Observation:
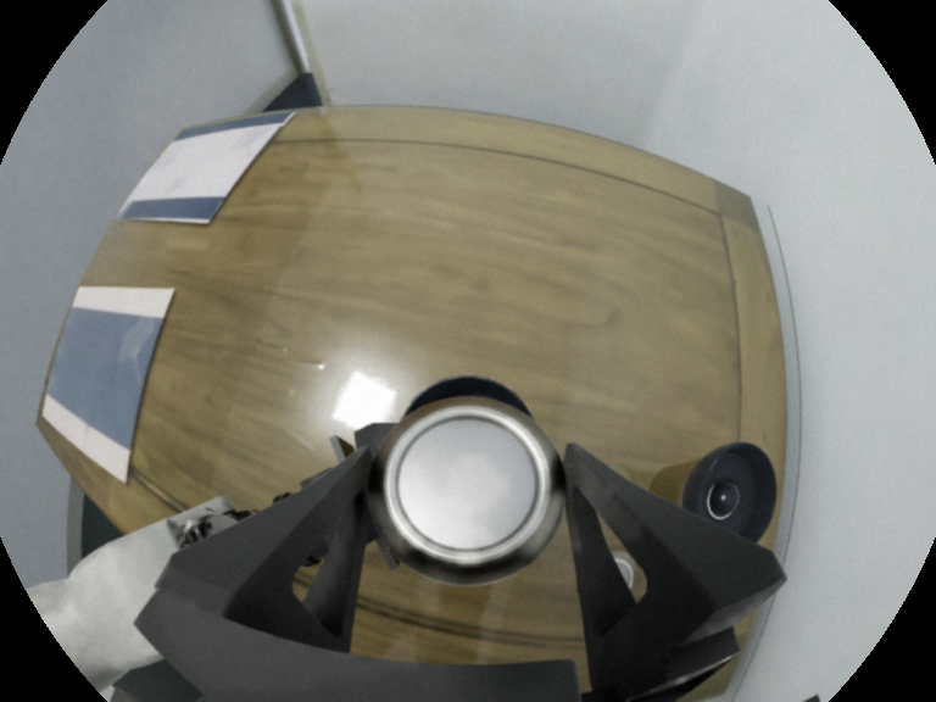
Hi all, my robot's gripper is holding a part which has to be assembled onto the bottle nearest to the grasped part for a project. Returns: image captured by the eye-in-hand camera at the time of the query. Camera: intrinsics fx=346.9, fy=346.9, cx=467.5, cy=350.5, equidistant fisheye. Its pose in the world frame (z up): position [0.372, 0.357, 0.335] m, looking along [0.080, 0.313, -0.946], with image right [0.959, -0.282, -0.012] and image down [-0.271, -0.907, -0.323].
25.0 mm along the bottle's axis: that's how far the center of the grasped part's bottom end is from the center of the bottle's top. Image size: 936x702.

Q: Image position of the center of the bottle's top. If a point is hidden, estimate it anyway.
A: (467, 445)

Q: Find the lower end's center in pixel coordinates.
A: (467, 489)

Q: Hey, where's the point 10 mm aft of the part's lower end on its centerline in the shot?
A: (467, 482)

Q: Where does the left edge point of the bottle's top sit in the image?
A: (394, 444)

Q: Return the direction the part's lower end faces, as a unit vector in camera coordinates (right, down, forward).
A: [0.00, 0.58, 0.82]

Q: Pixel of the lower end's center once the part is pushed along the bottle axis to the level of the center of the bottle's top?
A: (468, 485)

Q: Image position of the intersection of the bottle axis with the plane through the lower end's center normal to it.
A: (466, 441)

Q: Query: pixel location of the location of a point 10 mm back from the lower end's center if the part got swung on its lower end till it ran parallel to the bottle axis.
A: (466, 492)

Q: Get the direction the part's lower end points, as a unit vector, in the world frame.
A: [-0.09, -0.27, -0.96]

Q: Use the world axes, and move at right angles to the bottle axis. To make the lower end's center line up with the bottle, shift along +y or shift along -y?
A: +y

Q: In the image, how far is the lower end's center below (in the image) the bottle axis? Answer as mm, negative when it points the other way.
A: 16

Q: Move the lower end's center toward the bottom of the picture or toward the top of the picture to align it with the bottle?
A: Up

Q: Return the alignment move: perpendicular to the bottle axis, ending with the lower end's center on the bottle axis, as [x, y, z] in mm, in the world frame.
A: [4.3, 15.7, 0.0]

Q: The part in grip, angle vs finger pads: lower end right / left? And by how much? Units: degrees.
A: 0°

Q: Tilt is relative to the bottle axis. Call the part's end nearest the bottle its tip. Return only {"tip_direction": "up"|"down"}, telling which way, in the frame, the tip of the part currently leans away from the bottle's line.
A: {"tip_direction": "down"}

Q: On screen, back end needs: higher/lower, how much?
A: Lower, 17°

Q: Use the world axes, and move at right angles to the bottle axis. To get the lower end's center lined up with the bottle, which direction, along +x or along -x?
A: +x

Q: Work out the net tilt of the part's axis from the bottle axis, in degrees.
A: 17
